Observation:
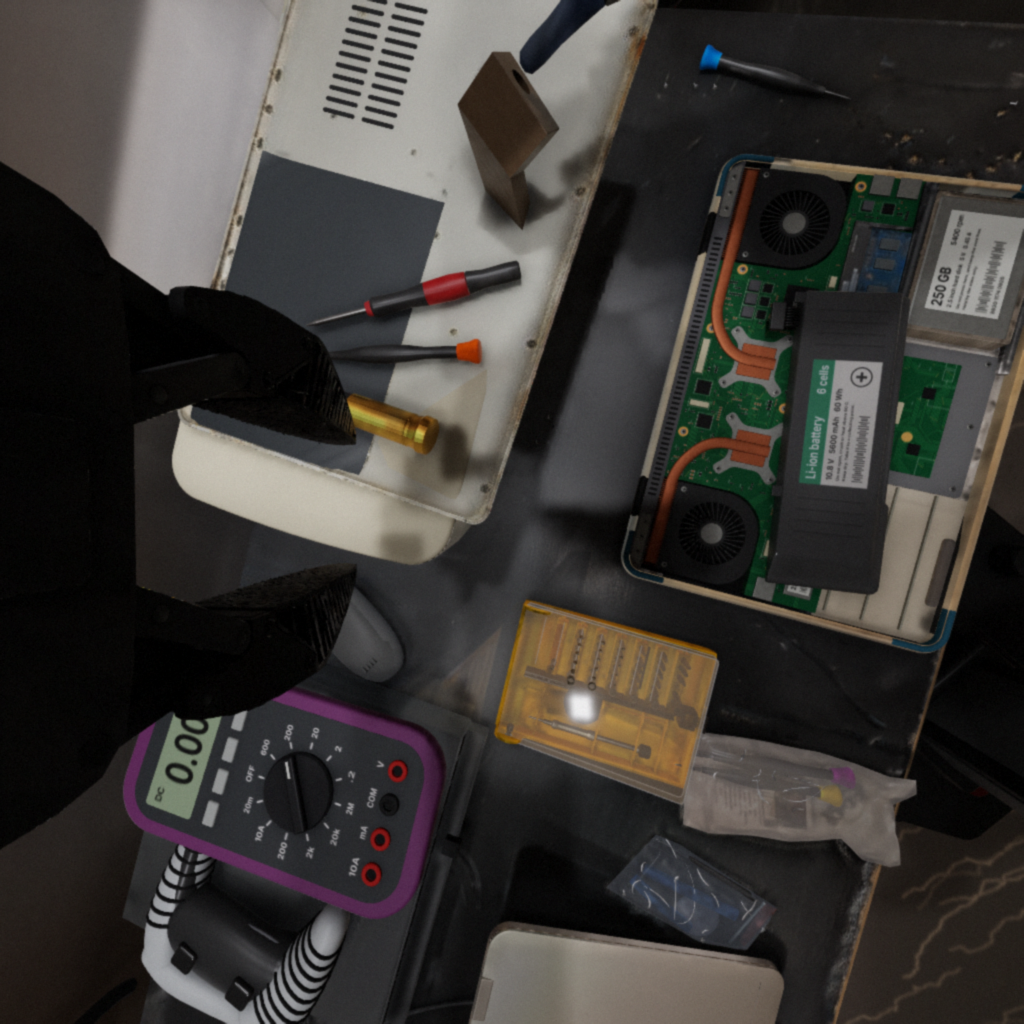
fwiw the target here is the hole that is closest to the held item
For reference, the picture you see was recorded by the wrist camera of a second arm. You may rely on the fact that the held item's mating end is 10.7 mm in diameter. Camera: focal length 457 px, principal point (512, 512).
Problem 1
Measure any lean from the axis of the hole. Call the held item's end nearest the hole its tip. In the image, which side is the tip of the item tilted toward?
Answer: Left

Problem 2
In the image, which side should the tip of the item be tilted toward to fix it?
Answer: Right

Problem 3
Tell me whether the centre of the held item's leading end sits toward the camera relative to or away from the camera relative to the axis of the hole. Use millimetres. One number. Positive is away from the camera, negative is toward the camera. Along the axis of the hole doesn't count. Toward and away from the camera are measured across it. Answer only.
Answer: -7.4

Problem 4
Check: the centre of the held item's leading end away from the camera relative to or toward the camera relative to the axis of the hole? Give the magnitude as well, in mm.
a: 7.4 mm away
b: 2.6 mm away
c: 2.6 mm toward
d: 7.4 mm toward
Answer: d

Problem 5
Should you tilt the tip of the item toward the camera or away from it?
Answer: away
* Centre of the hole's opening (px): (521, 81)
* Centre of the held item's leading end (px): (522, 67)
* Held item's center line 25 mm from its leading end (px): (568, 15)
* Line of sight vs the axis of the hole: 76°
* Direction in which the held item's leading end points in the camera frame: [-0.77, 0.37, 0.51]
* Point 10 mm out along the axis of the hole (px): (536, 61)
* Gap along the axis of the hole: 5.7 mm
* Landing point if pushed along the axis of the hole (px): (513, 78)
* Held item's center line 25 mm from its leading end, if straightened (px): (564, 9)
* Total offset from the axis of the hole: 8.0 mm
